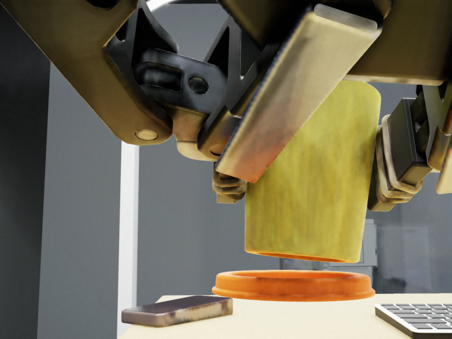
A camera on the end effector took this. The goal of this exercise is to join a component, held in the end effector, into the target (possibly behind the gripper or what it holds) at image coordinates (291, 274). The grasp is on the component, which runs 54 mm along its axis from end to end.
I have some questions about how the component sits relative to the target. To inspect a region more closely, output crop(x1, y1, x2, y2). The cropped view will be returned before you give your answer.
crop(180, 80, 430, 330)
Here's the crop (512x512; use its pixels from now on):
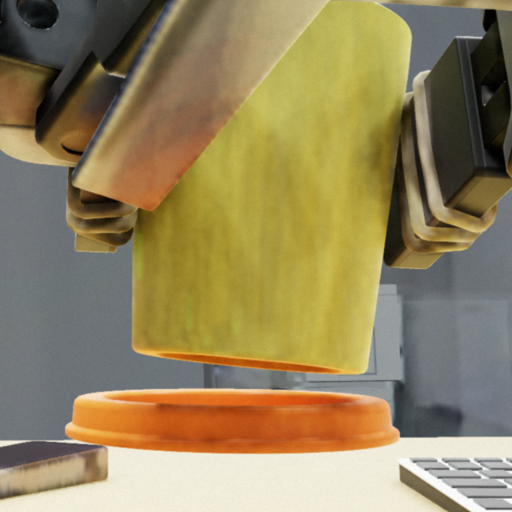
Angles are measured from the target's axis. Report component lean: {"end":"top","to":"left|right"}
{"end":"top","to":"right"}
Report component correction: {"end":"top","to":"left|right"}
{"end":"top","to":"left"}
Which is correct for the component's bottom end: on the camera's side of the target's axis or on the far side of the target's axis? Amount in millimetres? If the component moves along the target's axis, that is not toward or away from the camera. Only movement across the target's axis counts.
Unclear from this view: somewhere between 8.0 mm to the camera's side and 4.0 mm to the far side. A closer look or another angle would help.
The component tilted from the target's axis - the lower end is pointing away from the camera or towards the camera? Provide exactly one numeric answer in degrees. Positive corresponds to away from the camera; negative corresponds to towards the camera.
-4
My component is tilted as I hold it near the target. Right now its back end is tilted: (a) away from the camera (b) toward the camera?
a
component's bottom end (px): (247, 363)
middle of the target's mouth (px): (228, 397)
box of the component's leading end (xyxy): [131, 350, 367, 375]
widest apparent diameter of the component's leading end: 237 px
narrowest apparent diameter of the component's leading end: 10 px
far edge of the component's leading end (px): (245, 367)
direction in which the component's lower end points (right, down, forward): [-0.10, 0.97, -0.20]
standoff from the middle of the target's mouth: 5.5 mm
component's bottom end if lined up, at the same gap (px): (228, 362)
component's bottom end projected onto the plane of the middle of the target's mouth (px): (248, 399)
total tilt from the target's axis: 7 deg
